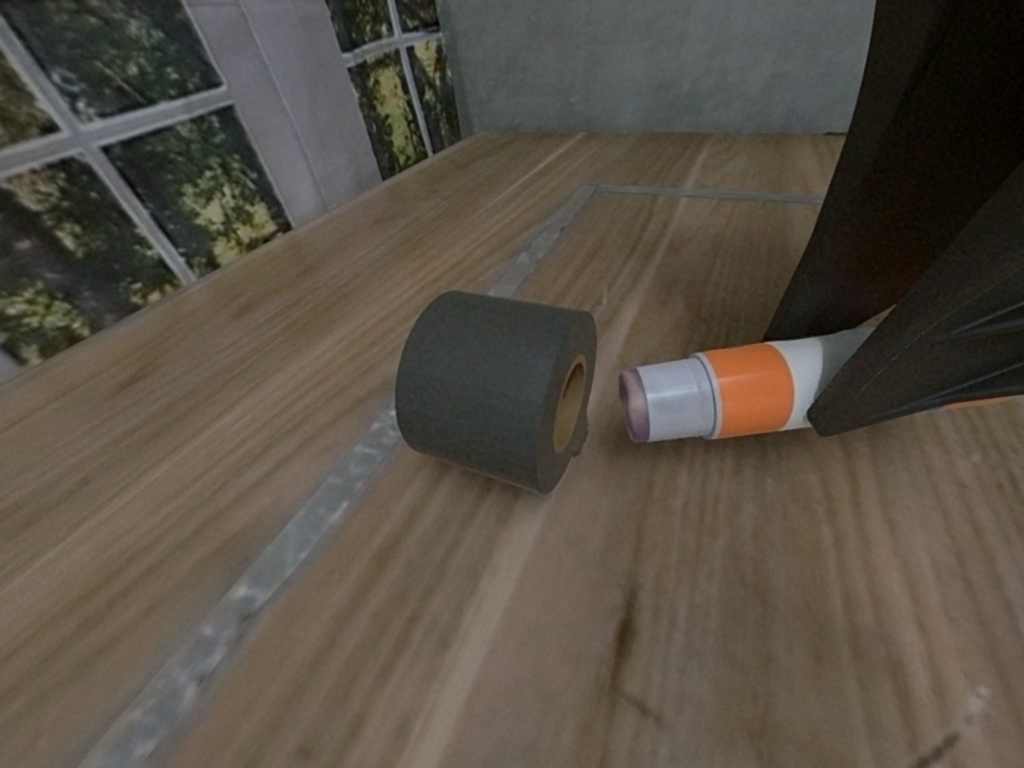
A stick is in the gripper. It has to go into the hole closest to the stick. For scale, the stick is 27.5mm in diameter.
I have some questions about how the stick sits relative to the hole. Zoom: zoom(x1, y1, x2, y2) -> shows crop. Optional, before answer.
zoom(450, 210, 890, 650)
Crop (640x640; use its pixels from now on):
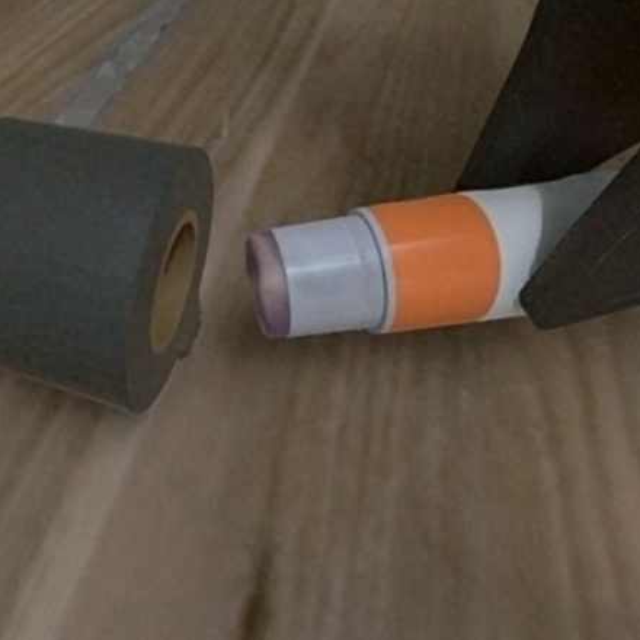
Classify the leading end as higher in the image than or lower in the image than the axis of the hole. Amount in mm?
3 mm higher
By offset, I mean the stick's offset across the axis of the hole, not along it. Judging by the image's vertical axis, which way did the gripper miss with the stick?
Up
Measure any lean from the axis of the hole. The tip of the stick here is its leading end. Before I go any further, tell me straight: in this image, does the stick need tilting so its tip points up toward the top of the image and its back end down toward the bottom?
Yes
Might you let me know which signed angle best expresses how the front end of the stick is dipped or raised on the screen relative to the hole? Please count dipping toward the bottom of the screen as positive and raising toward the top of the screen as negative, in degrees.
+22°
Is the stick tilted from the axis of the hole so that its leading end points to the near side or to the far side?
near side
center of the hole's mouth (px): [176, 282]
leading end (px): [250, 286]
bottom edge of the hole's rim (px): [161, 342]
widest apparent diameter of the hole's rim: 124 px
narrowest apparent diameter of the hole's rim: 27 px
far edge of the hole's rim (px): [188, 284]
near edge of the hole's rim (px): [161, 279]
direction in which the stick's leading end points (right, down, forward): [-0.98, 0.15, 0.12]
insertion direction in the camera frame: [-0.91, -0.22, 0.36]
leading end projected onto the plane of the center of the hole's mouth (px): [180, 269]
